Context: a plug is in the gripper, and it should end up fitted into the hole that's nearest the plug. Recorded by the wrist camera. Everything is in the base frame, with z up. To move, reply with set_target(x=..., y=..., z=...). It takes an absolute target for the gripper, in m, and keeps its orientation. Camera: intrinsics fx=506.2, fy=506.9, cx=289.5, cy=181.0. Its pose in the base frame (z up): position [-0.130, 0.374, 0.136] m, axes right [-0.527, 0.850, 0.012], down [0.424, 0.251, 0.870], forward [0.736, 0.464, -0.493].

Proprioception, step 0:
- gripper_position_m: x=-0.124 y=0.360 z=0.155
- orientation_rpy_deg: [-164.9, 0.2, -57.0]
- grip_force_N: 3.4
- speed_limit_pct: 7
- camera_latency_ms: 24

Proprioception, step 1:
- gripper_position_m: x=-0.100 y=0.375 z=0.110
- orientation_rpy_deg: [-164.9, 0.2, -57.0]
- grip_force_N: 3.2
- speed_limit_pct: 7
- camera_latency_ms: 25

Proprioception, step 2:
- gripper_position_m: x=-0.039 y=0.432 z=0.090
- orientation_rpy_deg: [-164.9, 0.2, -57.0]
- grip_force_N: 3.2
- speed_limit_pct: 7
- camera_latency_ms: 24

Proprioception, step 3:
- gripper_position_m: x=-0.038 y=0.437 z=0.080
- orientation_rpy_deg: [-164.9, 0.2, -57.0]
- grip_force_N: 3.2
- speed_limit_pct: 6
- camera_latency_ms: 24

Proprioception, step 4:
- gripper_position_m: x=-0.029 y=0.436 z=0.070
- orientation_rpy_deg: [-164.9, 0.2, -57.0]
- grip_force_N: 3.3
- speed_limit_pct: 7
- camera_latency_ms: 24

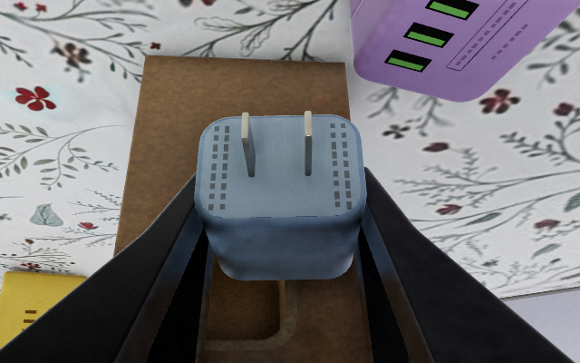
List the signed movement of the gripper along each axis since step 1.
x=0.071 y=0.061 z=-0.040

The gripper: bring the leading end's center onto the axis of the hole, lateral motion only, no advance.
set_target(x=-0.020, y=0.419, z=0.084)
